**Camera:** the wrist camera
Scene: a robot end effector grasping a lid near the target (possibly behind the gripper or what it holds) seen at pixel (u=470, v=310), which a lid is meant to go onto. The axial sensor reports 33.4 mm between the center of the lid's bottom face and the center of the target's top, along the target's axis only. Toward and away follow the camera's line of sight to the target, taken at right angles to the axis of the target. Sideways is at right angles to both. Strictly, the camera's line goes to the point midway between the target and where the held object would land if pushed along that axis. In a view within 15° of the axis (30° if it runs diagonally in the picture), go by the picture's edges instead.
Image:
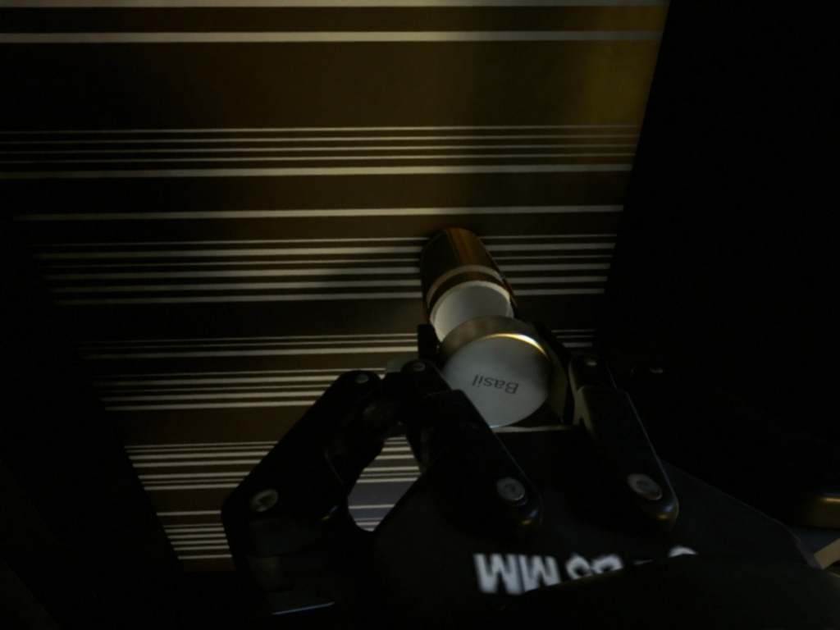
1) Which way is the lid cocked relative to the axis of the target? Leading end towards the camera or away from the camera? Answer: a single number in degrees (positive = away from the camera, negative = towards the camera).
-1.0
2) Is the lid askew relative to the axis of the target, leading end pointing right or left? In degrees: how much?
Right, 0.6°
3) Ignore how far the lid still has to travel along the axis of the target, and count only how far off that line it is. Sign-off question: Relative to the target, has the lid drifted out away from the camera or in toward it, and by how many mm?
Out away from the camera, 7.8 mm
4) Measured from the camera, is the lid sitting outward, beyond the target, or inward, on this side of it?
Outward
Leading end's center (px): [488, 363]
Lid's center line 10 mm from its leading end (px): [493, 378]
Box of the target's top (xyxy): [425, 267, 514, 349]
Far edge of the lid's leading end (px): [502, 402]
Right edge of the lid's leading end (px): [542, 345]
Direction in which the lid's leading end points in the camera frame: [-0.03, -0.46, 0.89]
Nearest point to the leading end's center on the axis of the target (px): [483, 347]
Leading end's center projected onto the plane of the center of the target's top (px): [474, 324]
